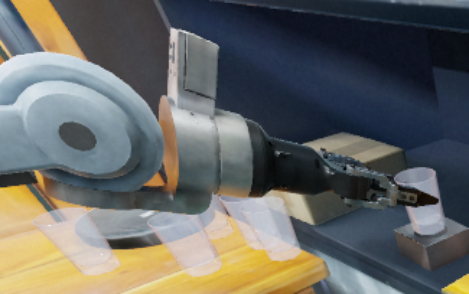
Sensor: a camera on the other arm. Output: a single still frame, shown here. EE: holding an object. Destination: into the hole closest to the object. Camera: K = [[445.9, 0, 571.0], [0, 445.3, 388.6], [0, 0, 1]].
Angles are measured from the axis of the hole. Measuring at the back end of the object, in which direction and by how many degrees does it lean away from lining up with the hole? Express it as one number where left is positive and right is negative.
+4°
